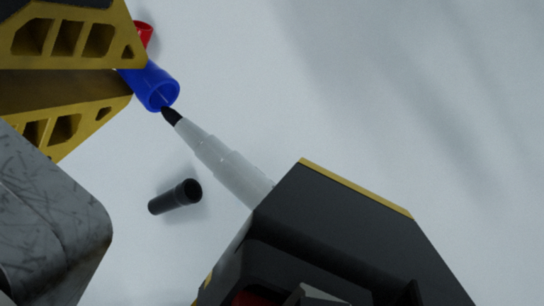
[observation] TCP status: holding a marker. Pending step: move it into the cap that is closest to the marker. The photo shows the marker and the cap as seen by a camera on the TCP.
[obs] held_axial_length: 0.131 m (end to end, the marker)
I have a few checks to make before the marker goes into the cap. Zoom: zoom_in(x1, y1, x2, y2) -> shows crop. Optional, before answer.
zoom_in(110, 30, 220, 140)
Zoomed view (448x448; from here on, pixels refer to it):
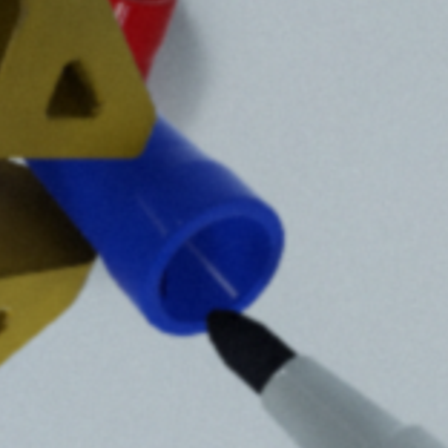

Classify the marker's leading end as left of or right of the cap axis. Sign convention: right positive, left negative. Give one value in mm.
-2.8

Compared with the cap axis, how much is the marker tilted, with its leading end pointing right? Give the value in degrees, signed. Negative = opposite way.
-5

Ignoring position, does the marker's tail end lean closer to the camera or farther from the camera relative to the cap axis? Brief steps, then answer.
Leading end at (210, 314)
10 mm back along its center line: (296, 390)
If it were straight, that would be at (279, 388)
The difference has a component of 16.8 px farther from the camera
At about 7.11 px/mm, that's 16.8 / 7.11 = 2.4 mm
Its tail end leans asin(2.4 / 10) = 14° that way, so its leading end points closer to the camera
=> farther

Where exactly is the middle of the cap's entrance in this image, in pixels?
(216, 270)

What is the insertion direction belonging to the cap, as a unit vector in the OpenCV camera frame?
[-0.64, -0.63, 0.44]

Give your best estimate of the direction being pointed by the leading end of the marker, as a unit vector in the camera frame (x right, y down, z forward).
[-0.74, -0.64, 0.21]

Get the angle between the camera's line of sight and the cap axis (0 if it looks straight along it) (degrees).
52

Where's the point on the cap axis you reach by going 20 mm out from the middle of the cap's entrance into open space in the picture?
(357, 419)

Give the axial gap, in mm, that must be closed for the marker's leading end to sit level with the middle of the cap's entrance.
2.8 mm

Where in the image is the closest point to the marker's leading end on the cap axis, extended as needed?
(235, 290)

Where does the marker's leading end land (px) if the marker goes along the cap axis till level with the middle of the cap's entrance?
(191, 294)

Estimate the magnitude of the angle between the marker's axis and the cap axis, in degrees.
15
